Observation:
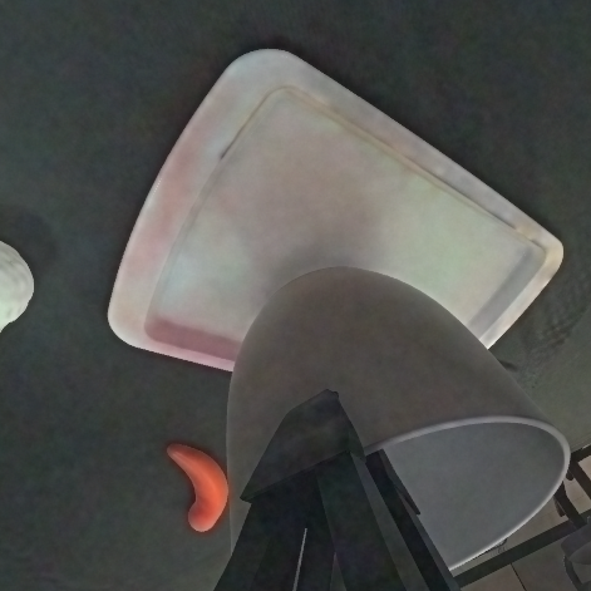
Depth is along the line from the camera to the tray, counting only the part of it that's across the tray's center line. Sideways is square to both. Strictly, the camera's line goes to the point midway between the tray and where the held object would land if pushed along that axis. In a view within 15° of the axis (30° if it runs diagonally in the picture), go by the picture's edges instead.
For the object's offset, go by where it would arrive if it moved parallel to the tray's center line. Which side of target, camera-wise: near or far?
Far.

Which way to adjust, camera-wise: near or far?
Near.

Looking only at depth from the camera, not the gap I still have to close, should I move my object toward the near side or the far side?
Toward the near side.

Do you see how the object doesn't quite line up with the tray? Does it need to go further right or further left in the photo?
It needs to go further right.
